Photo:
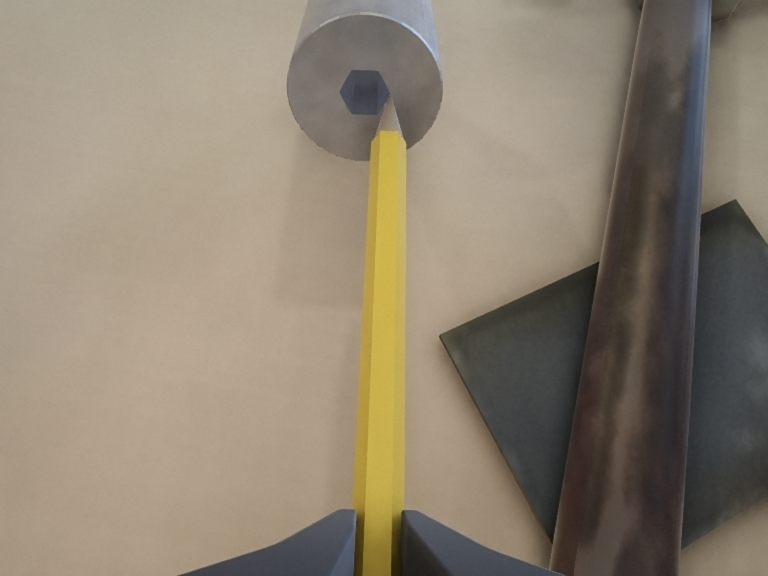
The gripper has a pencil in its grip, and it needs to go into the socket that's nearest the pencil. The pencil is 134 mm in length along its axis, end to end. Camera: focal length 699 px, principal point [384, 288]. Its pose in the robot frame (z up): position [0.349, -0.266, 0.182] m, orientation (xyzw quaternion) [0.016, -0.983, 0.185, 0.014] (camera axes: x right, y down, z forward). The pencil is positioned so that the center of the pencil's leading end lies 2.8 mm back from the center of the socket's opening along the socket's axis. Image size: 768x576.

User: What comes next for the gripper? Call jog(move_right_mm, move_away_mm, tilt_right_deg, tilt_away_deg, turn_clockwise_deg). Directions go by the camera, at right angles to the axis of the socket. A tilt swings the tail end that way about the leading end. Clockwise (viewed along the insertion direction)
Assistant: jog(-6.1, 0.4, 0, -13, 0)
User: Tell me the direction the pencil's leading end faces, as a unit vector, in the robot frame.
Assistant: [-0.01, -0.96, -0.28]
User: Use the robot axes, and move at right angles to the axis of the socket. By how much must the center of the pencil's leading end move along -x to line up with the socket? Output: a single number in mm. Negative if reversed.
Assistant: -6.1
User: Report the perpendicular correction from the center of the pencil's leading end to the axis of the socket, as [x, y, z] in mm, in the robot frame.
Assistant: [6.1, 0.2, -0.4]
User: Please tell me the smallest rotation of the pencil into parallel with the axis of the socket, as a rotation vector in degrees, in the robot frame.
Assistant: [13, 0, 0]
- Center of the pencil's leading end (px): [390, 97]
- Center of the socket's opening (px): [364, 92]
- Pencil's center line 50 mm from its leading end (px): [385, 260]
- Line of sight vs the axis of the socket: 24°
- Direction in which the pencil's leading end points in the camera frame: [0.02, -0.79, 0.61]
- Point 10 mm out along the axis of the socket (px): [363, 111]
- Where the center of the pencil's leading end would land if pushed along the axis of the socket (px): [390, 92]
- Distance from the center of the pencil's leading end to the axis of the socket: 6.1 mm
